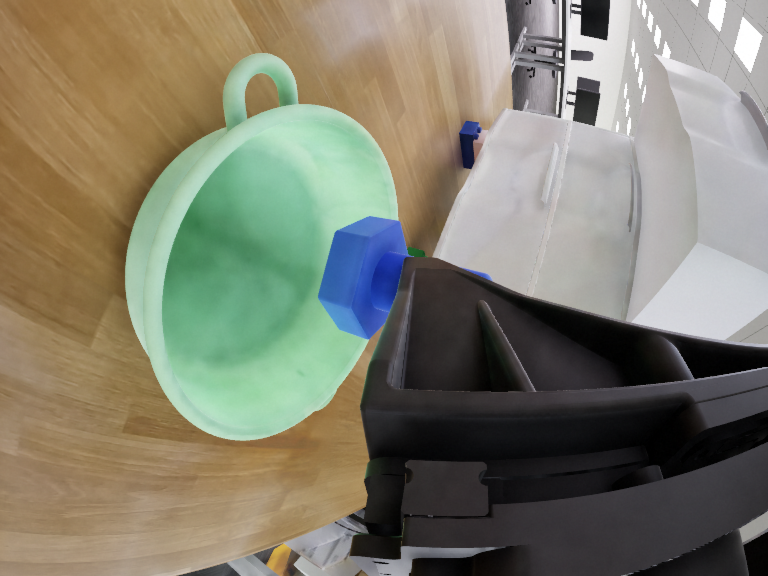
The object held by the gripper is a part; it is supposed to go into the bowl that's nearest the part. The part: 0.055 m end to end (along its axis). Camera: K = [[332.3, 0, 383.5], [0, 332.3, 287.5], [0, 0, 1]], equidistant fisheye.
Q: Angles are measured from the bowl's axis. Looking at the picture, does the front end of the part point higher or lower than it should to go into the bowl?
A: lower
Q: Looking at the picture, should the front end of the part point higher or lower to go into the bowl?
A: higher
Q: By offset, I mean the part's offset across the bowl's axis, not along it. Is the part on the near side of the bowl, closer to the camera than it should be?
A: Yes
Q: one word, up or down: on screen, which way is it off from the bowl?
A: up
